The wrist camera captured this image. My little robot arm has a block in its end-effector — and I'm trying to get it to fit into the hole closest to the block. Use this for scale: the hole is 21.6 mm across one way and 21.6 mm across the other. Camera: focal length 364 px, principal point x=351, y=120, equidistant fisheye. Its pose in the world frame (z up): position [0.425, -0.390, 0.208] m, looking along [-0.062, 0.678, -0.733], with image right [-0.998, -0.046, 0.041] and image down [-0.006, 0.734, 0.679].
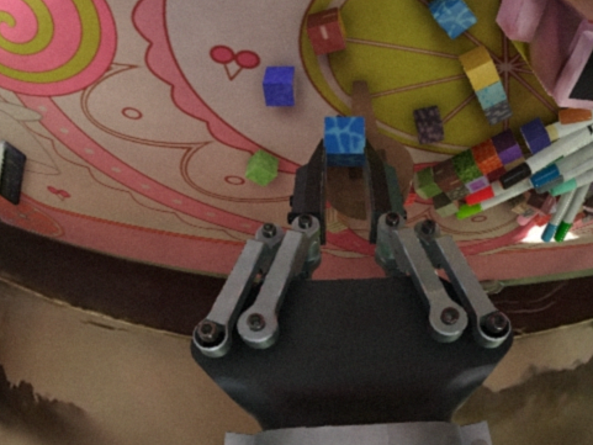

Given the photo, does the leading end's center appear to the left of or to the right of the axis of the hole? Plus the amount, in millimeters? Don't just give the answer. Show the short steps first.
Leading end at x=343, y=149, hole at x=367, y=163
Gap along the axis ≈ 9.6 mm
Pushed straight in, it lands at x=343, y=161
Its miss has a component of 24.3 px to the left
Scale that way ≈ 1.8 px/mm
Offset = 24.3 / 1.8 = 13.5 mm
Answer: Left, 13.5 mm
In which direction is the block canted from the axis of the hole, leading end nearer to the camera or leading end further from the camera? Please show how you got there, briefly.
If it were straight, the block would be seen about 43° from end-on
It's seen about 21° from end-on
Its back end leans 43 - 21 = 22° nearer to the camera, so its leading end points further from the camera
Answer: Further
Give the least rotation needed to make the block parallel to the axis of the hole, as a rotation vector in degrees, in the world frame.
[21, 0, 0]
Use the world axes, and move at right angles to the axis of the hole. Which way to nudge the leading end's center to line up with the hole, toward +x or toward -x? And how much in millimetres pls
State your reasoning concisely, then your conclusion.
Move to the right ≈ 13.4 mm, along [-1.00, -0.02, 0.09]
Move further from the camera ≈ -1.1 mm, along [-0.09, 0.00, -1.00]
x: 13.4 × -1.0 + -1.1 × -0.09 = -13.3 mm
Answer: -x, 13.3 mm
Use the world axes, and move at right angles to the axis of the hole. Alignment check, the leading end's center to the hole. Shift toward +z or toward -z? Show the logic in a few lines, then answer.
Move to the right ≈ 13.4 mm, along [-1.00, -0.02, 0.09]
Move further from the camera ≈ -1.1 mm, along [-0.09, 0.00, -1.00]
z: 13.4 × 0.09 + -1.1 × -1.0 = 2.3 mm
Answer: +z
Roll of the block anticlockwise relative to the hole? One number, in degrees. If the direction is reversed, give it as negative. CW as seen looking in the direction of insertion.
-1
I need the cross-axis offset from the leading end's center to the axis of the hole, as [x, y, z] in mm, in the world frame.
[-13.3, -0.3, 2.3]
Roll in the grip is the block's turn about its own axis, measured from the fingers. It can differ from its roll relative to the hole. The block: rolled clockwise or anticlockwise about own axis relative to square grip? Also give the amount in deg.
Clockwise, 1°
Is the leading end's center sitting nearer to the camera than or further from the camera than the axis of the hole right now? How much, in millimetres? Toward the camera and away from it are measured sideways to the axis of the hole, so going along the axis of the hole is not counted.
Further, 1.1 mm
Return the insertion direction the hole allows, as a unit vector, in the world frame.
[-0.02, 1.00, 0.00]
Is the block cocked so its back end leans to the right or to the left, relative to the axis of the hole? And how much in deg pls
Right, 2°
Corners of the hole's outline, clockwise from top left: x=347, y=149, x=385, y=149, x=389, y=178, x=349, y=179
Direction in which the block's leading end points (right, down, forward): [-0.04, 0.43, 0.90]
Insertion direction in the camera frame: [-0.03, 0.73, 0.68]
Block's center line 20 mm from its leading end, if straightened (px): x=344, y=122
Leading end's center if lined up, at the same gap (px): x=368, y=152
